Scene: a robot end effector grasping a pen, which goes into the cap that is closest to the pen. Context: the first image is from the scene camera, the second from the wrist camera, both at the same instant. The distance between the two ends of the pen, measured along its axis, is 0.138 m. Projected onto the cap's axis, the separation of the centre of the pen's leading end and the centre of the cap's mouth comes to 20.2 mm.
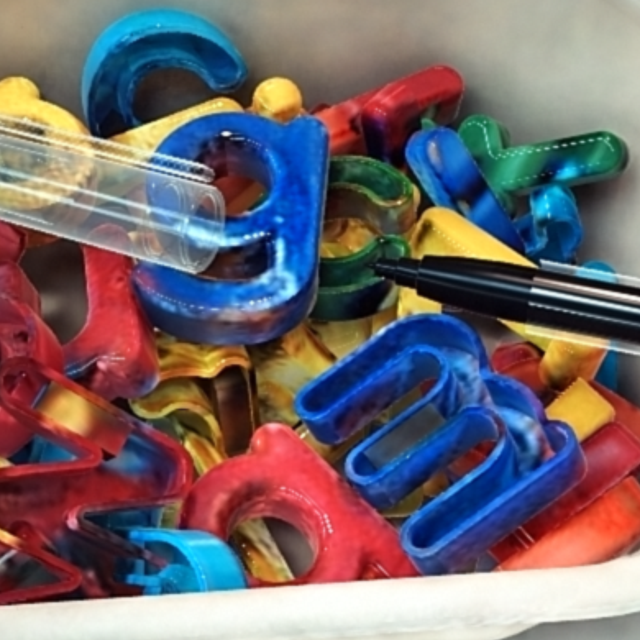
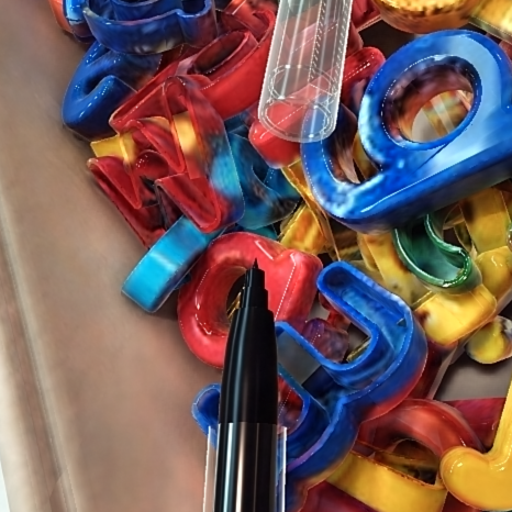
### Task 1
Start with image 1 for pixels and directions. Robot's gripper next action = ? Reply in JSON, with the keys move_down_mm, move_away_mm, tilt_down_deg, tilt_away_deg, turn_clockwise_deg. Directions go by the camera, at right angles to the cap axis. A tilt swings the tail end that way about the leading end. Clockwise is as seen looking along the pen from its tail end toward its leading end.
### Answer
{"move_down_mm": 0.8, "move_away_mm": 2.5, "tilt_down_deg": 4, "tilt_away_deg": -6, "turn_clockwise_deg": 0}
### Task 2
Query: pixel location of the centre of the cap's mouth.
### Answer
[205, 230]
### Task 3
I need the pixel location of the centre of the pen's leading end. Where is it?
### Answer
[360, 263]
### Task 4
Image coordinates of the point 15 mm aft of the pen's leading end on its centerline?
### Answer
[491, 288]
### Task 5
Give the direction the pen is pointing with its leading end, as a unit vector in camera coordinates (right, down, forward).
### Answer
[-0.97, -0.20, 0.13]
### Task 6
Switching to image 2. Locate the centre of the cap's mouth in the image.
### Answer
[296, 121]
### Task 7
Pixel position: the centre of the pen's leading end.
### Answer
[255, 256]
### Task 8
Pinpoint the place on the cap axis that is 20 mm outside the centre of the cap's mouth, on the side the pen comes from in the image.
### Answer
[272, 262]
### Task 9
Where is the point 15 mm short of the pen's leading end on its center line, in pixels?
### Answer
[250, 383]
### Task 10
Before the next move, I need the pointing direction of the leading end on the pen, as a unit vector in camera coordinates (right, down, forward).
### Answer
[0.00, -0.93, 0.37]
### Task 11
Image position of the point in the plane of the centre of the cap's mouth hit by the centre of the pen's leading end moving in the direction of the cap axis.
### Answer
[281, 111]
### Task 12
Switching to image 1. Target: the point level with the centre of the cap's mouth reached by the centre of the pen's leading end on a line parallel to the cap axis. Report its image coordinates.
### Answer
[198, 221]
